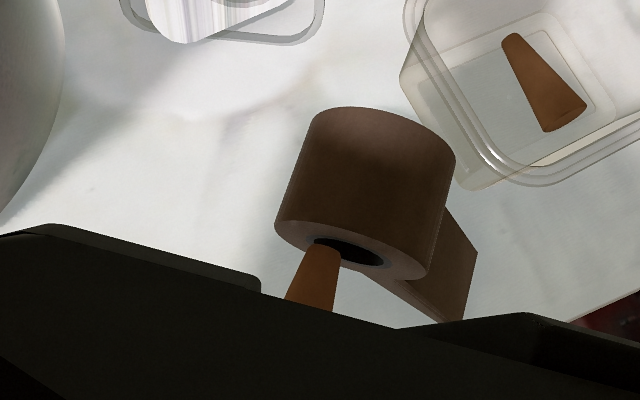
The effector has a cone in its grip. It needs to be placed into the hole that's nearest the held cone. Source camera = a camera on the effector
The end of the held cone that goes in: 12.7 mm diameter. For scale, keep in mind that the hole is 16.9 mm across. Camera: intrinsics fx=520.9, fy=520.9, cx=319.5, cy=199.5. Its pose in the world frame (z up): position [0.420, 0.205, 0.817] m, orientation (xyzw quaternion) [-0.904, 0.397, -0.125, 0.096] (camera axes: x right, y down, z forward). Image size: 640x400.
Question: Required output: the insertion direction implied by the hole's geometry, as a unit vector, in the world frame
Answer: [0.92, 0.40, 0.00]
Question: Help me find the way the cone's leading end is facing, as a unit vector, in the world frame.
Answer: [0.92, 0.40, -0.03]
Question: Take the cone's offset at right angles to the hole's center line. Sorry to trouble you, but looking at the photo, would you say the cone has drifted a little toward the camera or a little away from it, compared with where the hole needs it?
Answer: toward
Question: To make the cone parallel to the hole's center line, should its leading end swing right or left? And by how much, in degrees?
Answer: 1° right
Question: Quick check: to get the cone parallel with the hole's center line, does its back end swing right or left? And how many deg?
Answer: 1° left
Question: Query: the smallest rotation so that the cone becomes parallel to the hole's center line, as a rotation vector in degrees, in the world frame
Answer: [1, -2, 0]
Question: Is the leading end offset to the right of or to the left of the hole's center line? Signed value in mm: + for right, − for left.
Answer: -5.1
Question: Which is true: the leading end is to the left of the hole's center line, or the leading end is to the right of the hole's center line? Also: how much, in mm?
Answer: 5.1 mm left
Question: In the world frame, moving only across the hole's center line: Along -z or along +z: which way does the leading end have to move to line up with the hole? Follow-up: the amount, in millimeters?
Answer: 4.6 mm -z
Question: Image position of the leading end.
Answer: (326, 248)
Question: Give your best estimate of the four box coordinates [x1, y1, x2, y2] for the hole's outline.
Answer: [313, 238, 384, 265]
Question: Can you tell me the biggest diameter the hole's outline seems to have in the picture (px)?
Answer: 74
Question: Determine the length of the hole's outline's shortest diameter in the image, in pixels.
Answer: 17
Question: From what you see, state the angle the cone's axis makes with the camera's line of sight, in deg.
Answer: 75
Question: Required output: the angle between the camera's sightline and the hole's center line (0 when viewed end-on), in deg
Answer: 77
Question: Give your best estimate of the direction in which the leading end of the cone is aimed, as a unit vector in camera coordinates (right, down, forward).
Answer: [0.30, -0.89, 0.34]
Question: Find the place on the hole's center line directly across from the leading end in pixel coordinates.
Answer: (345, 260)
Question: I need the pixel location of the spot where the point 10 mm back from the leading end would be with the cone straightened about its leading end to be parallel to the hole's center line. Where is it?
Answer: (311, 291)
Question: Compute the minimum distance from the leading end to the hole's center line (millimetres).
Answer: 7.3
